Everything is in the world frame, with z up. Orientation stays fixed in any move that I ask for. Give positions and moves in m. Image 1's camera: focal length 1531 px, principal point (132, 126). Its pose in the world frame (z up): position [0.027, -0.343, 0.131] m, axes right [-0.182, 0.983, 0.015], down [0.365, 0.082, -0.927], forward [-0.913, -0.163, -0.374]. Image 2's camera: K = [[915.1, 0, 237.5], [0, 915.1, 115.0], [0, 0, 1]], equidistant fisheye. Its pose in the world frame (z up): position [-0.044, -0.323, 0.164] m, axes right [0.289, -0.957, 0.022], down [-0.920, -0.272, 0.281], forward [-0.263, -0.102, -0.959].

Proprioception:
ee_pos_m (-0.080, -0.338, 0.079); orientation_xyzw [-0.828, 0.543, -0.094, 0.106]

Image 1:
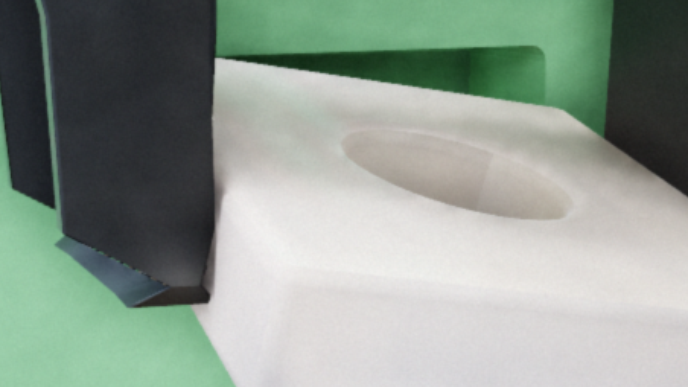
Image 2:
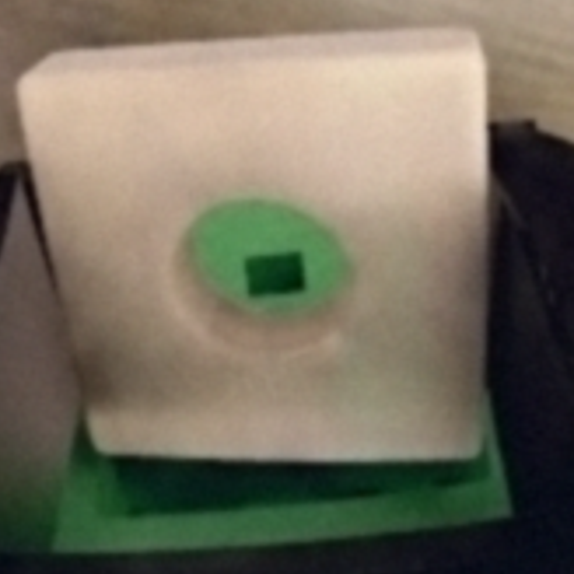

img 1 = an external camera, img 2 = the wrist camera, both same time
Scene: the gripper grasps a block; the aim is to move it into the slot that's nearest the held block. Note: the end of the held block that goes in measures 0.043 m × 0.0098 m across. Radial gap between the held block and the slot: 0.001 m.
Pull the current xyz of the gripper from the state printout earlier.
(-0.080, -0.338, 0.079)
